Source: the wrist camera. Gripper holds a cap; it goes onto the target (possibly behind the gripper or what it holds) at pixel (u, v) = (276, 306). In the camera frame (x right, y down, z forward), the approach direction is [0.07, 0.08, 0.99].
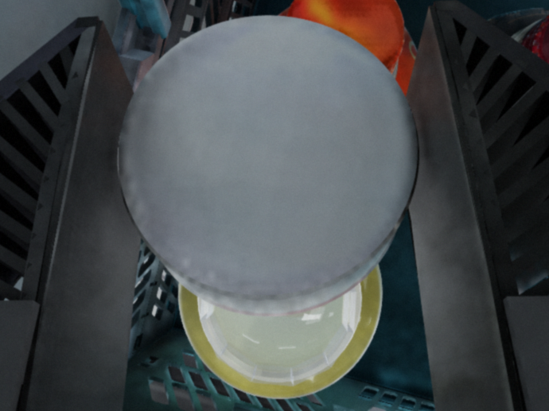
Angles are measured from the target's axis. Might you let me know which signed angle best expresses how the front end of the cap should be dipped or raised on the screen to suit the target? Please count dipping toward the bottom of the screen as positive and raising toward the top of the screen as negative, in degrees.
-16°
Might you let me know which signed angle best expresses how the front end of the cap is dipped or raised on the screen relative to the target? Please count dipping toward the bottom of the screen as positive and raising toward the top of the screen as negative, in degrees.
+16°
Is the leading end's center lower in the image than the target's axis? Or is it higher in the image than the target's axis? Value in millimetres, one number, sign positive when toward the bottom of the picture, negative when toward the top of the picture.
-23
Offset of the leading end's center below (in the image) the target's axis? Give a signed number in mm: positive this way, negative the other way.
-23
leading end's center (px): (270, 185)
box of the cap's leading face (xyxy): [144, 73, 402, 317]
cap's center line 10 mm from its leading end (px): (268, 159)
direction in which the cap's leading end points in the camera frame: [0.06, 0.35, 0.94]
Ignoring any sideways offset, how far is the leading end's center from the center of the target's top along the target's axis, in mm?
Unclear when looking along the axis: probably 26 to 39 mm. A look from the side would settle it.
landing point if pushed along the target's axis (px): (277, 199)
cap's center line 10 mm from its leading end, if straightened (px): (267, 178)
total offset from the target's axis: 23 mm
